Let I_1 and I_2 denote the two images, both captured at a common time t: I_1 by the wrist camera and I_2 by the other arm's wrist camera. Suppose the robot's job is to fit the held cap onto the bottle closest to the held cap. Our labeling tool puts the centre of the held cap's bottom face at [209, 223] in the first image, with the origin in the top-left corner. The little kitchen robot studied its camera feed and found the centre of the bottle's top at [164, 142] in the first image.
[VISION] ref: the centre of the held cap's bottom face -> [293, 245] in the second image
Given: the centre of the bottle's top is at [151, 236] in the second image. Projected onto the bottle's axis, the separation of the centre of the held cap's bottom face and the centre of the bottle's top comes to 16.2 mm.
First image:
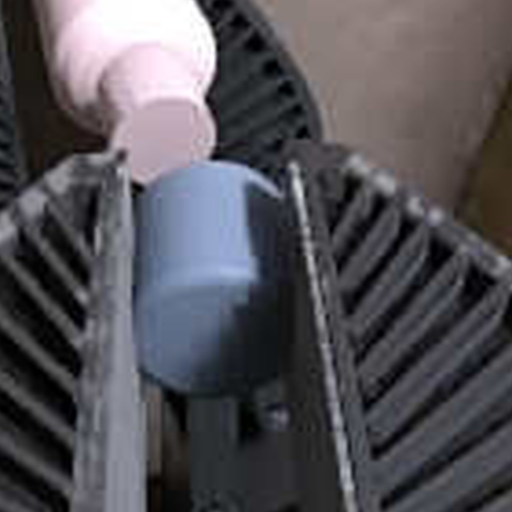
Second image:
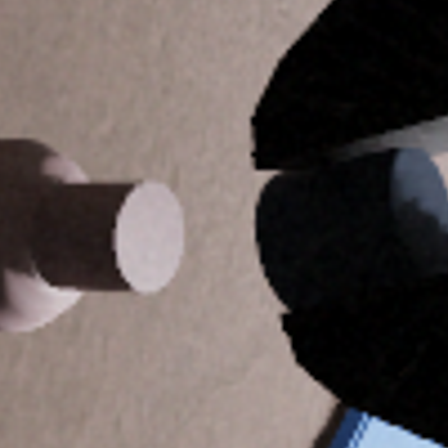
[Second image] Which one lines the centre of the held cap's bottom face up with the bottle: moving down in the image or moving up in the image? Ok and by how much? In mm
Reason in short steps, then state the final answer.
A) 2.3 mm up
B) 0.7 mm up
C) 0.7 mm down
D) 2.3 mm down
Leading end at [293, 245], bottle at [151, 236]
Gap along the axis ≈ 16.2 mm
Pushed straight on, it lands at [162, 243]
Its miss has a component of 6.5 px down in the image
Scale that way ≈ 9.7 px/mm
Offset = 6.5 / 9.7 = 0.7 mm
Final answer: B

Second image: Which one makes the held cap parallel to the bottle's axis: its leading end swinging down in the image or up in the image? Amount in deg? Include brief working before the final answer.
Leading end at [293, 245]
10 mm back along its center line: [380, 223]
If it were straight, that would be at [380, 246]
The difference has a component of 23.1 px up in the image
At about 10.33 px/mm, that's 23.1 / 10.33 = 2.2 mm
Its back end leans asin(2.2 / 10) = 13° that way, so its leading end points down in the image
Final answer: 13 deg up

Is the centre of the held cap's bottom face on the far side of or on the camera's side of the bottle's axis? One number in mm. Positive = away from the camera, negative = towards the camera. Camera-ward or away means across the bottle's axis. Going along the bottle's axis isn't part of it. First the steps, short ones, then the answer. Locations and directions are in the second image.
The second image: leading end at [293, 245], bottle at [151, 236]
The first image: leading end at [209, 223], bottle at [164, 142]
Let g be the gap along the axis, d the offset away from the second image's camera, and s the offset downward in the second image
s ≈ 0.7 mm
In the second image it looks 14.0 mm out along the axis: 0.79 g + 0.61 d = 14.0
In the first image it looks 8.4 mm out along the axis: 0.6 g - 0.76 d + 0.24 s = 8.4
Solving: g = 16.2 mm, d = 2.0 mm
Final answer: 2.0
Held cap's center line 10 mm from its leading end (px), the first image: [213, 299]
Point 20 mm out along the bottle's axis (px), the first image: [212, 267]
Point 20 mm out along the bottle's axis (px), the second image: [316, 239]
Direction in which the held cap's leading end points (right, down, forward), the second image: [-0.89, 0.26, 0.37]
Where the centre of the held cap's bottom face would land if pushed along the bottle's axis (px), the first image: [170, 127]
